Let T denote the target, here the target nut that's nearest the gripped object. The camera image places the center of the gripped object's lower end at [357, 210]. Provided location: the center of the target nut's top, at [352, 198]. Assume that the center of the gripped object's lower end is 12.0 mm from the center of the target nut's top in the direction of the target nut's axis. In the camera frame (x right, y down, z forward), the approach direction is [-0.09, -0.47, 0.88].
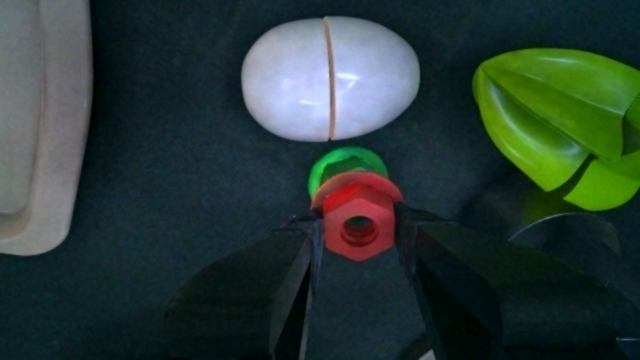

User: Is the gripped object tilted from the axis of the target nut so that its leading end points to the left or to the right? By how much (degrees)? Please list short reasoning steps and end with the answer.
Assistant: Leading end at [357, 210]
10 mm back along its center line: [358, 226]
If it were straight, that would be at [362, 225]
The difference has a component of 3.5 px to the left
At about 2.89 px/mm, that's 3.5 / 2.89 = 1.2 mm
Its rear end leans asin(1.2 / 10) = 7° that way, so its leading end points to the right
Answer: right, 7°
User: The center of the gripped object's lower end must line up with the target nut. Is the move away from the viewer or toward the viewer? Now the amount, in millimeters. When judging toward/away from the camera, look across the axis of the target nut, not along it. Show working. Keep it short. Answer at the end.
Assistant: Leading end at [357, 210], target nut at [352, 198]
Gap along the axis ≈ 12.0 mm
Pushed straight on, it lands at [352, 194]
Its miss has a component of 4.0 px toward the viewer
Scale that way ≈ 2.16 px/mm
Offset = 4.0 / 2.16 = 1.9 mm
Answer: away, 1.9 mm
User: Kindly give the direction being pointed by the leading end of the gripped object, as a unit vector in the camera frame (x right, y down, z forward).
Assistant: [0.02, -0.50, 0.87]
